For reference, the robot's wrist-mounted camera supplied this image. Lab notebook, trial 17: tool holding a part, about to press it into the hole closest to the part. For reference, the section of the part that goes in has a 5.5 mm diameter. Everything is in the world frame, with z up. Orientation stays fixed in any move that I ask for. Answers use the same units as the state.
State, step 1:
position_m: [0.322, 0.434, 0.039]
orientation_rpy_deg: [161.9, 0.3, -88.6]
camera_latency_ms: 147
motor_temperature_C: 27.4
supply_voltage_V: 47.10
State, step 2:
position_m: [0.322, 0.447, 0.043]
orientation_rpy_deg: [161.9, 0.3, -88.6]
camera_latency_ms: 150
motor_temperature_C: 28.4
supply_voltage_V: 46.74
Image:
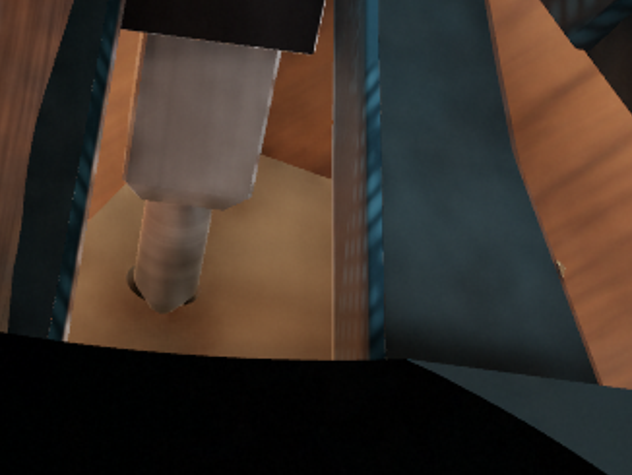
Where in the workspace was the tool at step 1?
[0.322, 0.434, 0.039]

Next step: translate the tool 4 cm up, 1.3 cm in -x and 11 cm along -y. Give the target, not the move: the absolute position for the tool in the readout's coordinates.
[0.309, 0.337, 0.083]
